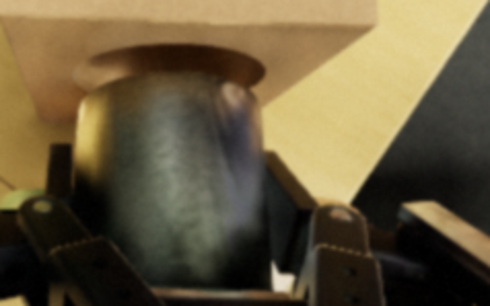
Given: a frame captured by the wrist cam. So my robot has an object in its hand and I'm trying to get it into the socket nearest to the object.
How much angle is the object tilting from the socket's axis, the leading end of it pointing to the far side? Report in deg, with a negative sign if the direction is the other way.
7
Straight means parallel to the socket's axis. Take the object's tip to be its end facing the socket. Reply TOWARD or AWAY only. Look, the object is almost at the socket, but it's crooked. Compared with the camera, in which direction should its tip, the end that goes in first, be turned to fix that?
TOWARD
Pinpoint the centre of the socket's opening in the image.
(166, 78)
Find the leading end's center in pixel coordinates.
(167, 106)
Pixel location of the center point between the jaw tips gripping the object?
(158, 168)
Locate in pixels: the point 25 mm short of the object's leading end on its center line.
(167, 182)
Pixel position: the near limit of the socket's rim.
(166, 43)
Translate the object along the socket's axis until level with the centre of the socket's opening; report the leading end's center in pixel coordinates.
(168, 81)
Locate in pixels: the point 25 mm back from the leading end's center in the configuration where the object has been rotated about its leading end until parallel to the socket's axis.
(166, 183)
